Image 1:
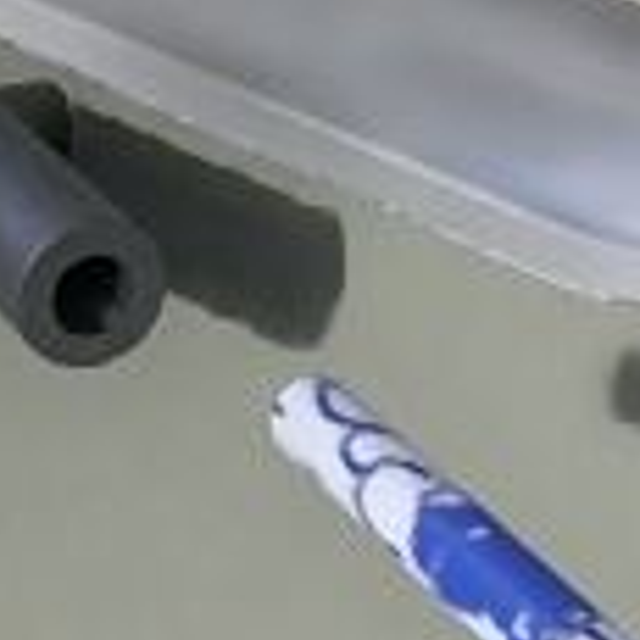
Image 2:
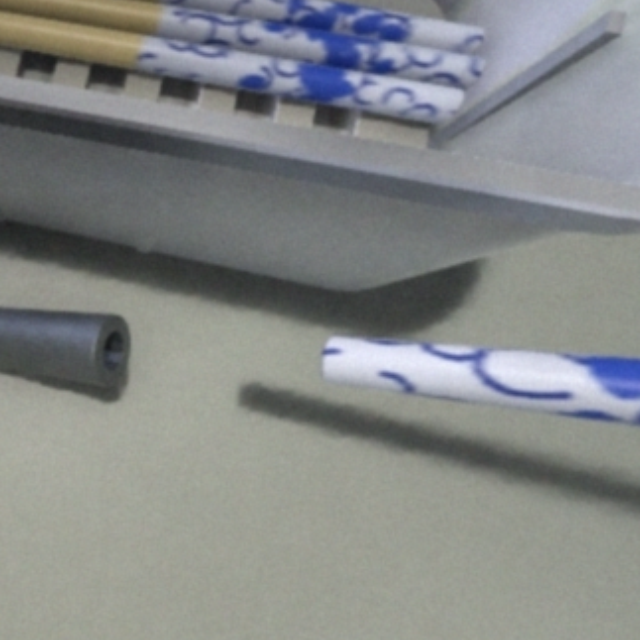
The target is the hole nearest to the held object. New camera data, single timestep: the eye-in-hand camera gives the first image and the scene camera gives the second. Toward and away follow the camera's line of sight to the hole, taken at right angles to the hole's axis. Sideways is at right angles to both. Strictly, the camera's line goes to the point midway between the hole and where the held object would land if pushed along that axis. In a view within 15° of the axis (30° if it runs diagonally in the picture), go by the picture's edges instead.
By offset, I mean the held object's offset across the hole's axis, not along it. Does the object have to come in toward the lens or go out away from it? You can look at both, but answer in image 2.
in

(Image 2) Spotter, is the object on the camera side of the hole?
No

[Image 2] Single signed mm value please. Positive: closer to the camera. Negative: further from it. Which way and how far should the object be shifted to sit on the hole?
4.9

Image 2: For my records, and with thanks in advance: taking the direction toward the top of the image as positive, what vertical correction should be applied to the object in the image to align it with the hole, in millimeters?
-2.7 mm

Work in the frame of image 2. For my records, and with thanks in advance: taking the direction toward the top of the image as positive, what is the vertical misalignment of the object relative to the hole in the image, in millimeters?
+2.7 mm
